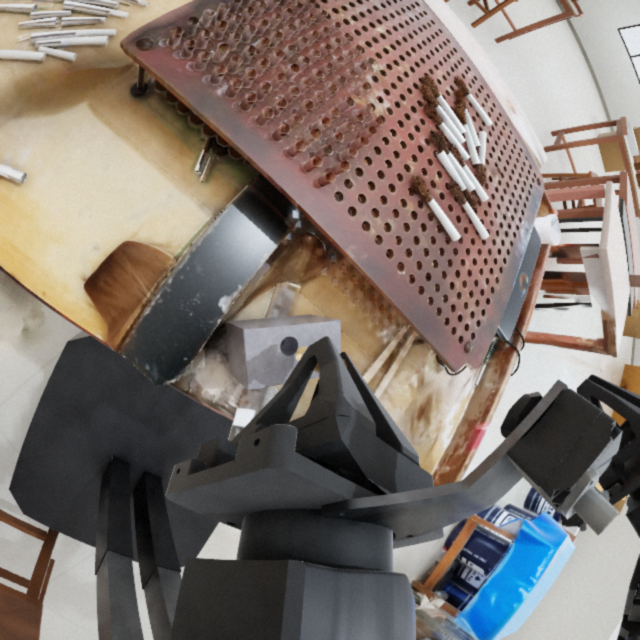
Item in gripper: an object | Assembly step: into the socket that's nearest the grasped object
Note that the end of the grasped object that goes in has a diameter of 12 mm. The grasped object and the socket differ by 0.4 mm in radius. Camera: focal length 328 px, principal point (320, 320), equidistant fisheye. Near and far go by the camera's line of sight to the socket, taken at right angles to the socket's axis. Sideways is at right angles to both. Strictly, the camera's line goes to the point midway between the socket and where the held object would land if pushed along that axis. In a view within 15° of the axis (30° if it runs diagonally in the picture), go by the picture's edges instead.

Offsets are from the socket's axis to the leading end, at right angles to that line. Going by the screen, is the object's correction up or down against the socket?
The correction is up on the screen.
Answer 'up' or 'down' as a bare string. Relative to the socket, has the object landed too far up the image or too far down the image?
down
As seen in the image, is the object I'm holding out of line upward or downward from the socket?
downward
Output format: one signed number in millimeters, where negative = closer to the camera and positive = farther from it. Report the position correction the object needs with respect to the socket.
-4.2
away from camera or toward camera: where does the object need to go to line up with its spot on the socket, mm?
toward camera, 4.2 mm
